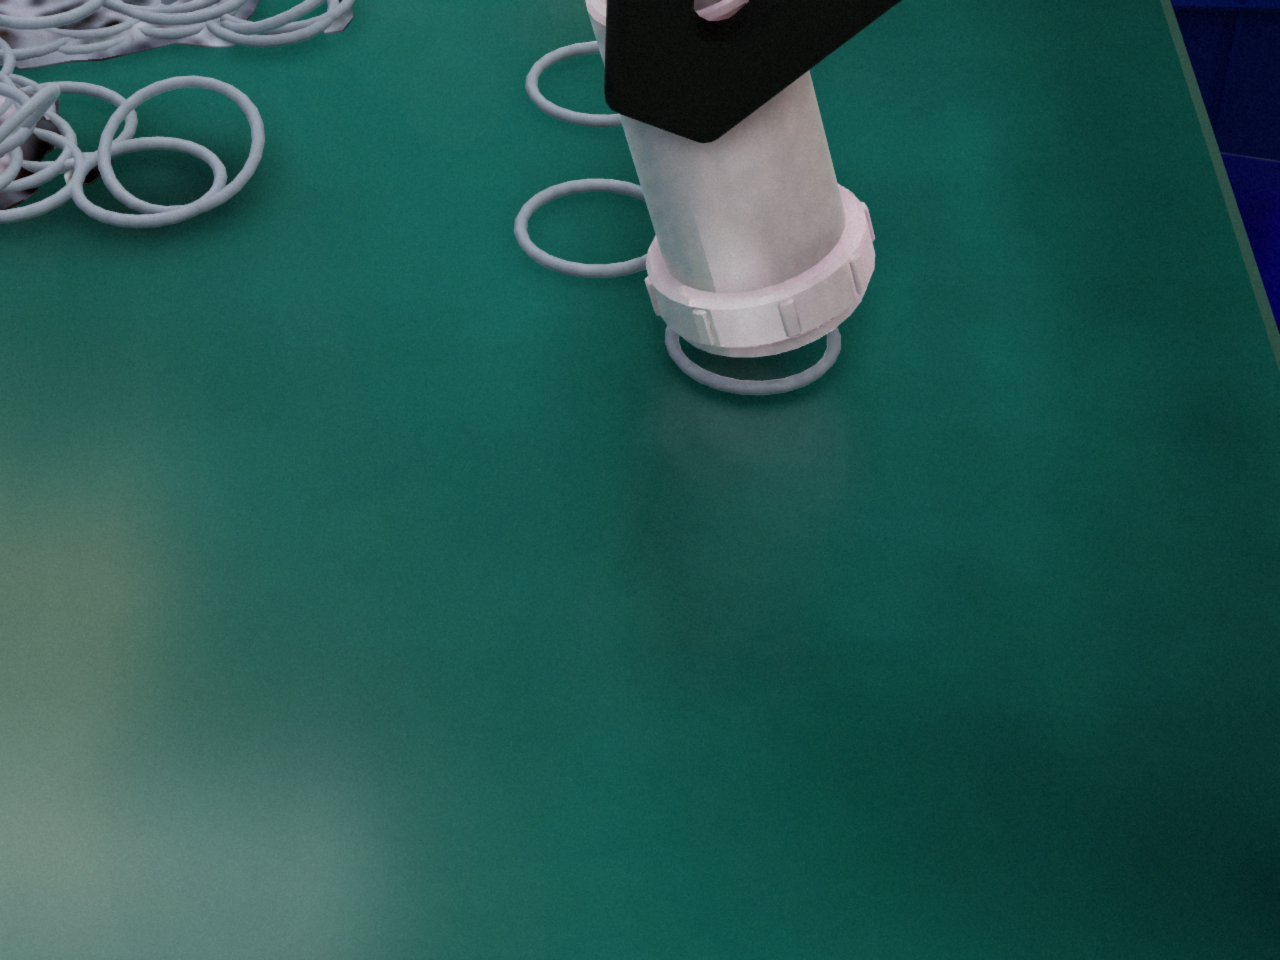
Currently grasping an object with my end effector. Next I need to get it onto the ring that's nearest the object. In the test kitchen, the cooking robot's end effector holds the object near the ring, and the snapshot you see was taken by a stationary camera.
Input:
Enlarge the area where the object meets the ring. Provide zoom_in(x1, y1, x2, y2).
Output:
zoom_in(620, 0, 1110, 490)
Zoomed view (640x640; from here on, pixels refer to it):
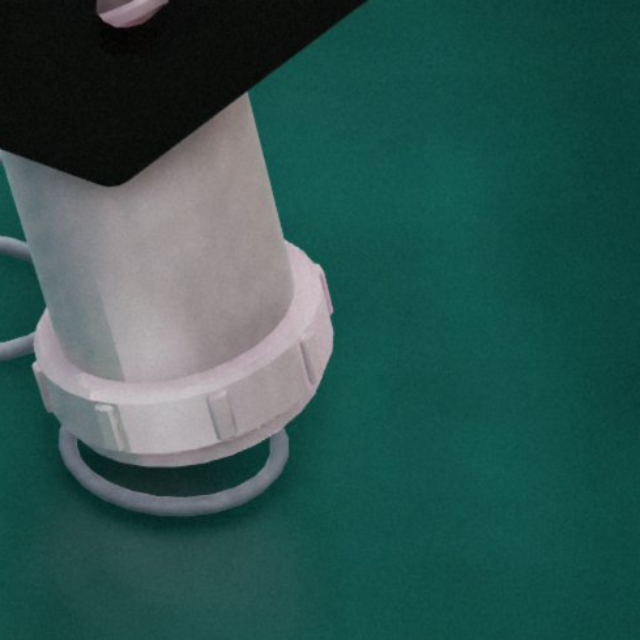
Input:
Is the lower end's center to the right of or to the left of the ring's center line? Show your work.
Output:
Lower end at (197, 390), ring at (173, 435)
Gap along the axis ≈ 8.1 mm
Pushed straight on, it lands at (194, 454)
Its miss has a component of 21.4 px to the right
Scale that way ≈ 9.56 px/mm
Offset = 21.4 / 9.56 = 2.2 mm
Answer: Right
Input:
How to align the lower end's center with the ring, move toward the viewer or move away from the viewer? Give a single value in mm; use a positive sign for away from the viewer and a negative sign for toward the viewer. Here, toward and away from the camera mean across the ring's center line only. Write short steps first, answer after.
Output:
Lower end at (197, 390), ring at (173, 435)
Gap along the axis ≈ 8.1 mm
Pushed straight on, it lands at (194, 454)
Its miss has a component of 18.0 px toward the viewer
Scale that way ≈ 5.66 px/mm
Offset = 18.0 / 5.66 = 3.2 mm
Answer: 3.2
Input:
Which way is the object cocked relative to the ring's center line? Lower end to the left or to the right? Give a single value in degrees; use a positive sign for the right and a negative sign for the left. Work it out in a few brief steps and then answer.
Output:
Lower end at (197, 390)
20 mm back along its center line: (153, 231)
If it were straight, that would be at (206, 226)
The difference has a component of 52.6 px to the left
At about 10.09 px/mm, that's 52.6 / 10.09 = 5.2 mm
Its top leans asin(5.2 / 20) = 15° that way, so its lower end points to the right
Answer: 15
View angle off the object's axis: 55°
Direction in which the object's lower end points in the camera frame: [0.25, 0.75, 0.61]
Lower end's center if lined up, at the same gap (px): (176, 372)
